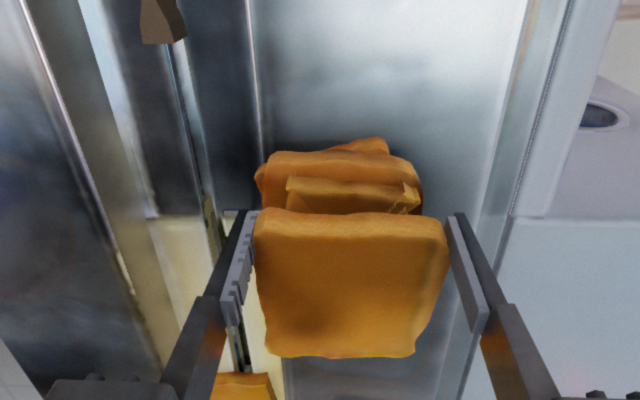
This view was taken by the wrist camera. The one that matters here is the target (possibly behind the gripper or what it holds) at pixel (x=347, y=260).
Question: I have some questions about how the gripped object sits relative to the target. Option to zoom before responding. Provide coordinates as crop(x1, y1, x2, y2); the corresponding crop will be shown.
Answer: crop(190, 90, 470, 370)
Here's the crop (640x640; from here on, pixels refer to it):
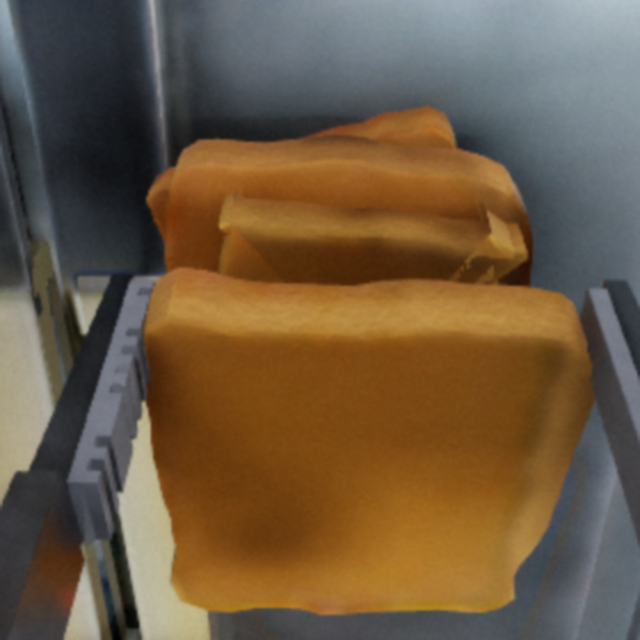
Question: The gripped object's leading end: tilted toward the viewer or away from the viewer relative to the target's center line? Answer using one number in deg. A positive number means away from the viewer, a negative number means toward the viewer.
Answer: -9
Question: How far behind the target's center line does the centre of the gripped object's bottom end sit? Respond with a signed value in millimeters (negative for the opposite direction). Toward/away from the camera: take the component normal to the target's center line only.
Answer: 3.8
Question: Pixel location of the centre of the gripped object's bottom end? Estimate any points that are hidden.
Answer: (354, 441)
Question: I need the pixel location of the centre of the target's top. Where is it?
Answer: (360, 390)
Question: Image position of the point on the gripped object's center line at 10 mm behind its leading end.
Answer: (354, 484)
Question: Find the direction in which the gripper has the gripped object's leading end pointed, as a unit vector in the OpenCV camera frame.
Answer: [0.04, -0.66, 0.75]
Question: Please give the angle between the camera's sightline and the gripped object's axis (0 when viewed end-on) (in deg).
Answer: 53°
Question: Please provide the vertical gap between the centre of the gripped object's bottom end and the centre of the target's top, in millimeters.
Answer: 10.9 mm
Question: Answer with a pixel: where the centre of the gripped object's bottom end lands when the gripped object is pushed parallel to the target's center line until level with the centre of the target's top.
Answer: (354, 404)
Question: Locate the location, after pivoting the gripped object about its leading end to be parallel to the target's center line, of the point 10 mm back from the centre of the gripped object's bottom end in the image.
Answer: (354, 479)
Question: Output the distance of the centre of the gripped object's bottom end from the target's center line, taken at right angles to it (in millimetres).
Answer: 4.0 mm
